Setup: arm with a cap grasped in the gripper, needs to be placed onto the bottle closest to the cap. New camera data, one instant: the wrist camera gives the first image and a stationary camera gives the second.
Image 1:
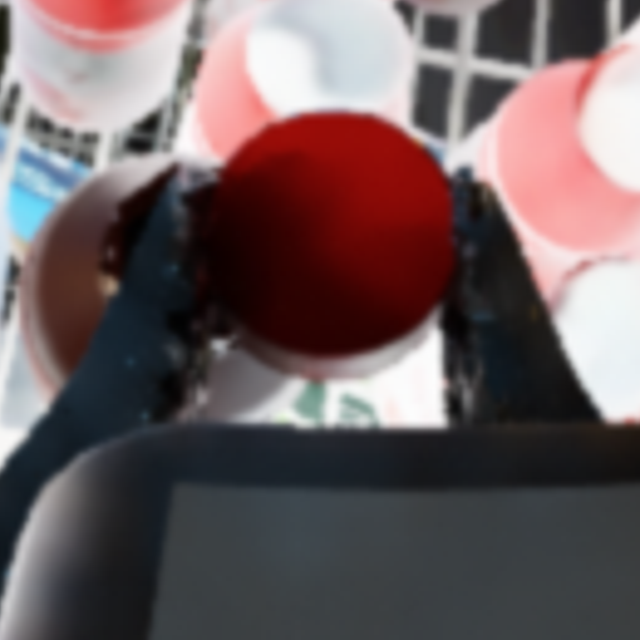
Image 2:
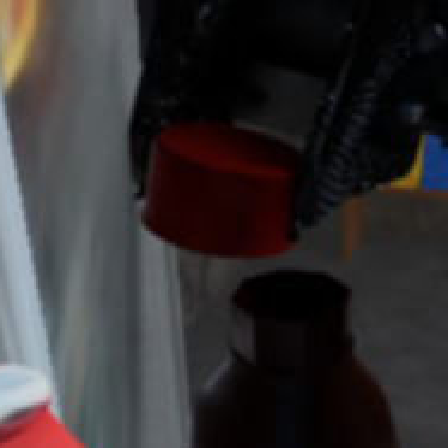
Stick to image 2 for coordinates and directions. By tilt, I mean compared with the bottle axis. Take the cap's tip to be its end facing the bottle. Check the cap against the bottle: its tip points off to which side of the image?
Left
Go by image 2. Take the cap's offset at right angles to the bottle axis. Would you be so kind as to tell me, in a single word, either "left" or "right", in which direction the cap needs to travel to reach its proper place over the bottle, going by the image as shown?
right
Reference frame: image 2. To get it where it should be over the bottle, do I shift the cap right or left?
right
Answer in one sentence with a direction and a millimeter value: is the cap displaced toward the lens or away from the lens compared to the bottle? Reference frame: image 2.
It is displaced 6.1 mm away from the lens.
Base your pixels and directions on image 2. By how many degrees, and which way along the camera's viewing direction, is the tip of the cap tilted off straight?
2° away from the camera
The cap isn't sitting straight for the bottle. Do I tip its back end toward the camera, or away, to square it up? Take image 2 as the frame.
Away
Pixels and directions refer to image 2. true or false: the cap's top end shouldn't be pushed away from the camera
false
